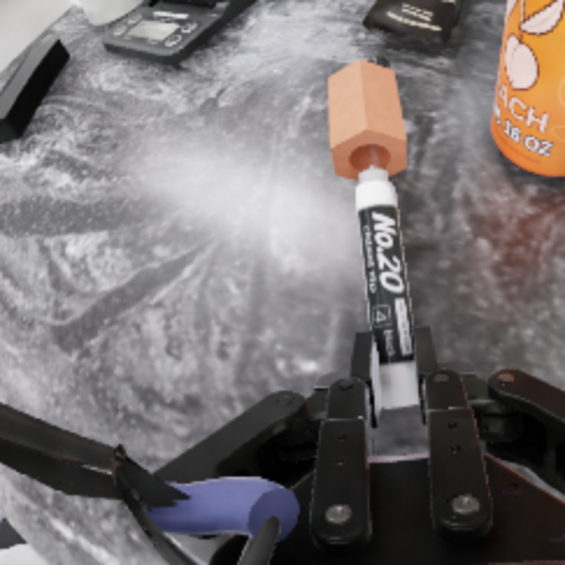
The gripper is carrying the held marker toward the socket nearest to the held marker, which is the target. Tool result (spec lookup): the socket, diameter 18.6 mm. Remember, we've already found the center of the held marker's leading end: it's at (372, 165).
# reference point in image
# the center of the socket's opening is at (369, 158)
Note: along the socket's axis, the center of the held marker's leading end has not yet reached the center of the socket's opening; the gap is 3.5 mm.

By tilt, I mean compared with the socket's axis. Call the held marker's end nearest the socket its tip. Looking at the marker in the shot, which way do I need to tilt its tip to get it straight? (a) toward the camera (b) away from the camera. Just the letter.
b
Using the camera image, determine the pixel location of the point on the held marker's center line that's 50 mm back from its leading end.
(385, 277)
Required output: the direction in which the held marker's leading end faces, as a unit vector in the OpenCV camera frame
[-0.12, -0.97, 0.22]
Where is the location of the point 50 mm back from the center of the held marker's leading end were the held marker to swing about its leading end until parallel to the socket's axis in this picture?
(383, 265)
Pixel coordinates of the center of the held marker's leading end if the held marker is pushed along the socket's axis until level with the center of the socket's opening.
(371, 159)
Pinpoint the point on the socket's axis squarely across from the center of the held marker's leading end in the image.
(370, 164)
